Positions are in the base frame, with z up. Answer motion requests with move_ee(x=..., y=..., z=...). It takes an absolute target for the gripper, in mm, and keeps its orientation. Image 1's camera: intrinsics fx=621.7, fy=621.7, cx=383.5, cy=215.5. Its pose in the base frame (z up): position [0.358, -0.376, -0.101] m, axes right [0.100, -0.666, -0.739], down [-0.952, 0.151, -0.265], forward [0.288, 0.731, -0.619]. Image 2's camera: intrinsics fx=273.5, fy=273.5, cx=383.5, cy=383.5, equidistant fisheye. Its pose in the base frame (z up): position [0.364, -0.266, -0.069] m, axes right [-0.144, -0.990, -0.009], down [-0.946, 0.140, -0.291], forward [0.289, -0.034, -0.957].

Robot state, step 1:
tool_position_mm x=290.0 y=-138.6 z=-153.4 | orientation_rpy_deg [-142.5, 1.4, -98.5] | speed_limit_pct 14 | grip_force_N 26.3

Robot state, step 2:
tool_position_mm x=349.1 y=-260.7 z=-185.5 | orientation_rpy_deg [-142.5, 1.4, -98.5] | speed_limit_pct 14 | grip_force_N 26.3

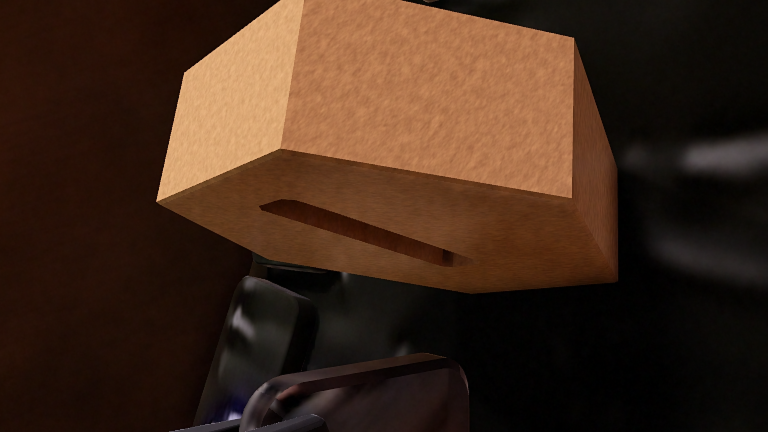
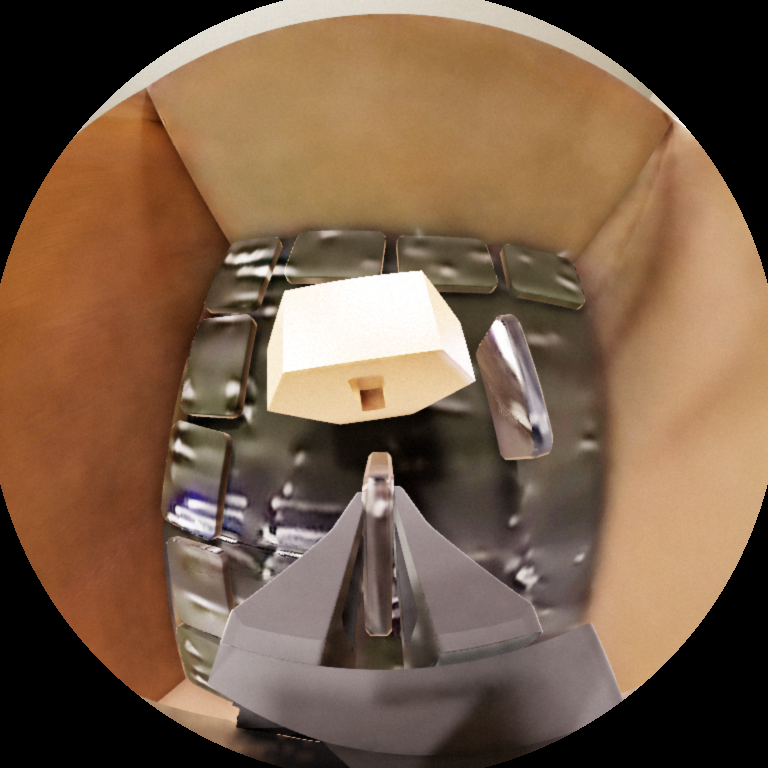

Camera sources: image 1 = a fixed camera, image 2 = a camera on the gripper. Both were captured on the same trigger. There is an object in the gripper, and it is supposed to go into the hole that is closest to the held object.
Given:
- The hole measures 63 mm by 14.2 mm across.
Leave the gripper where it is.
move_ee(x=349.1, y=-260.7, z=-185.5)
